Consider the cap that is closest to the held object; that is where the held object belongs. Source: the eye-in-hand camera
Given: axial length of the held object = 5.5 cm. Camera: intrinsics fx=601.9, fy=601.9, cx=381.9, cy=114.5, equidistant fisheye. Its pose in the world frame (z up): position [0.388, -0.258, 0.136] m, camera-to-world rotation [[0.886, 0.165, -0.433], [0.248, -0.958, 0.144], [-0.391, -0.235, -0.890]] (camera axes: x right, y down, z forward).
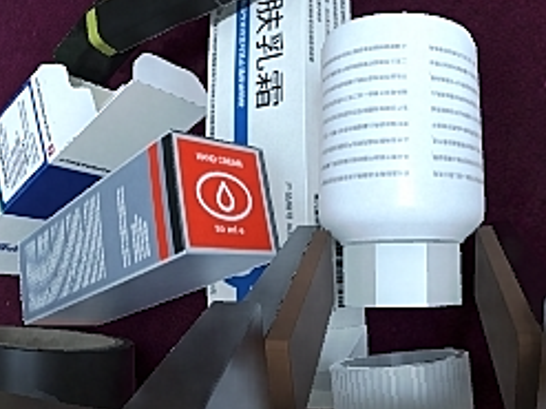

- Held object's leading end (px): (403, 305)
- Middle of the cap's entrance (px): (399, 358)
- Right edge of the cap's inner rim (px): (459, 351)
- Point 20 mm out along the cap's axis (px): (389, 266)
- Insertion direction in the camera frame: [0.10, 0.95, -0.29]
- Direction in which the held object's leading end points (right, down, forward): [0.01, 0.96, -0.28]
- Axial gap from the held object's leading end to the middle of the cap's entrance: 11.6 mm
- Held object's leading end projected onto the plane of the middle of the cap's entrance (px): (408, 362)
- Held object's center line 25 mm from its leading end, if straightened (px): (390, 181)
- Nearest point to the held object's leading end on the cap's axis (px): (393, 305)
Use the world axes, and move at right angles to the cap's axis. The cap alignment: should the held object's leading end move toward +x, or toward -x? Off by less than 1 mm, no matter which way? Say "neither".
-x
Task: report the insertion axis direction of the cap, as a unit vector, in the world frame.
[0.37, -0.93, 0.00]
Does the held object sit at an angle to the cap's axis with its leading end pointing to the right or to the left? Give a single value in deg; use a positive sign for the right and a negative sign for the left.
-5
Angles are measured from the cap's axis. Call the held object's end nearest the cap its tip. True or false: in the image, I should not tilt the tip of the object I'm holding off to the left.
True
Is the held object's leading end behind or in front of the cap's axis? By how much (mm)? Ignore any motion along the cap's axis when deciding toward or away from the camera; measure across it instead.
Can't tell exactly from this view: somewhere between 15.0 mm in front and 4.0 mm behind. I'd look again from closer, or from another side.
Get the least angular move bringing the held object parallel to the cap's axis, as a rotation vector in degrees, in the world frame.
[1, 0, 5]
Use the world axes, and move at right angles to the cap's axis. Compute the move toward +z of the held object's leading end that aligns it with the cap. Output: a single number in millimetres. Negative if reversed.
-8.4
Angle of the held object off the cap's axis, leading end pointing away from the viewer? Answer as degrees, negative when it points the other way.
1
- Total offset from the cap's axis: 9.9 mm
